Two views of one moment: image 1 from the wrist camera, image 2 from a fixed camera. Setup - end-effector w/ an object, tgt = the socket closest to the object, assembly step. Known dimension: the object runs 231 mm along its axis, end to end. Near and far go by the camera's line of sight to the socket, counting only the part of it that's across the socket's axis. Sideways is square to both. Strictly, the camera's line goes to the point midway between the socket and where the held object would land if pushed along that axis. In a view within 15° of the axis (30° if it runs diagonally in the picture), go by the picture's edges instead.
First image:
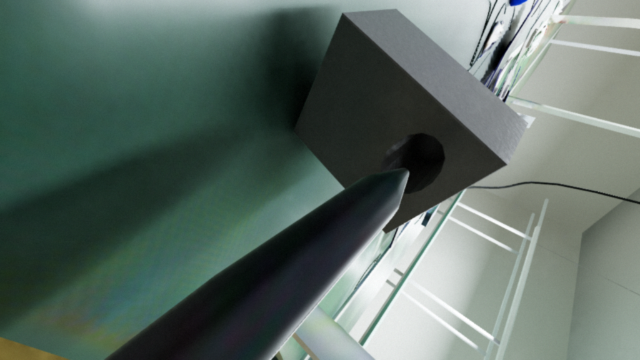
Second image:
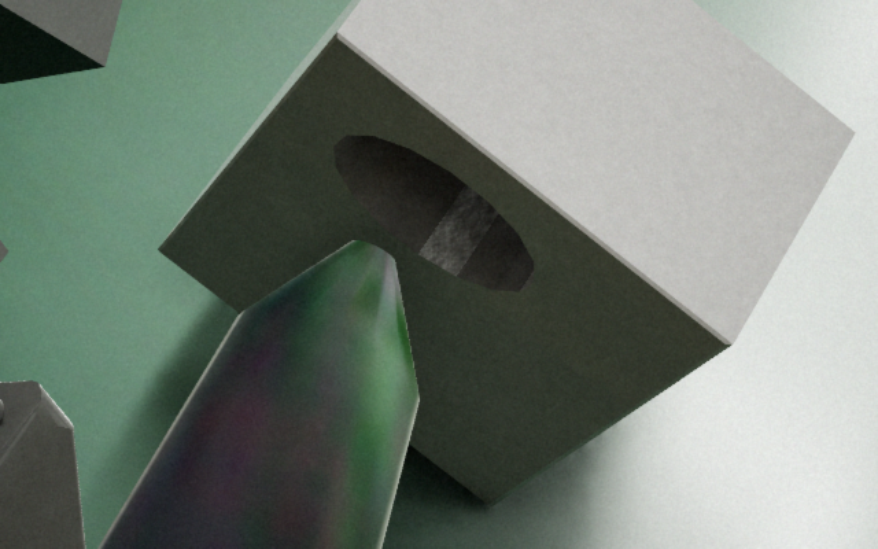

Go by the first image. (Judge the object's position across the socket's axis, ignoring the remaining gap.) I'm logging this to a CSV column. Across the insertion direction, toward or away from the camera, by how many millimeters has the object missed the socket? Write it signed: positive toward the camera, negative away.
4.5

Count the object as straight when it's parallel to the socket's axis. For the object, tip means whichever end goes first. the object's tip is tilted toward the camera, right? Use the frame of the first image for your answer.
yes

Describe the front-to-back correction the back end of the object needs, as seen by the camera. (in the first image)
Leaning toward the camera
